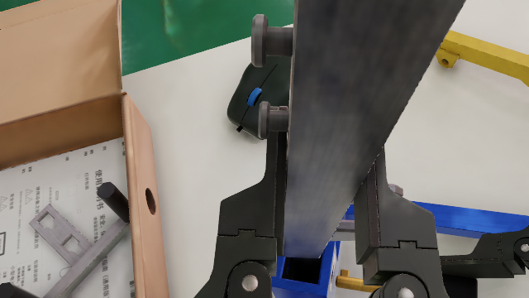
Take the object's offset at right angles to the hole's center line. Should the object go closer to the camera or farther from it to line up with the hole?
Closer

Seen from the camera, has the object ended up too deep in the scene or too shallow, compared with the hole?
Too deep

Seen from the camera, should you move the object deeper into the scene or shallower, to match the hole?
Shallower

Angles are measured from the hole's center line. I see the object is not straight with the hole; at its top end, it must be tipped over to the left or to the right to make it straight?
It must be tipped to the left.

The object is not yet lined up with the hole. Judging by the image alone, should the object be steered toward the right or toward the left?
Toward the left

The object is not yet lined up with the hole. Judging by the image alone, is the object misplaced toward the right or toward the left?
Toward the right

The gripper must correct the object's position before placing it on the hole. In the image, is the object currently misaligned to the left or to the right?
To the right

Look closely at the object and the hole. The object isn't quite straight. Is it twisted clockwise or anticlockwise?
anticlockwise

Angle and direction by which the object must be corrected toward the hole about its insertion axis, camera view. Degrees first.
8° clockwise

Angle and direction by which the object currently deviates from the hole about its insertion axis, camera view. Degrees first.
8° counterclockwise

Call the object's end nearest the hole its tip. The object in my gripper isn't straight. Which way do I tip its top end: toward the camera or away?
Away from the camera.

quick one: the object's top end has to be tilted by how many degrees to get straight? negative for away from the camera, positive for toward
-12°

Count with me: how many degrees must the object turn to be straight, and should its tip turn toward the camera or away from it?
12 degrees, toward the camera.
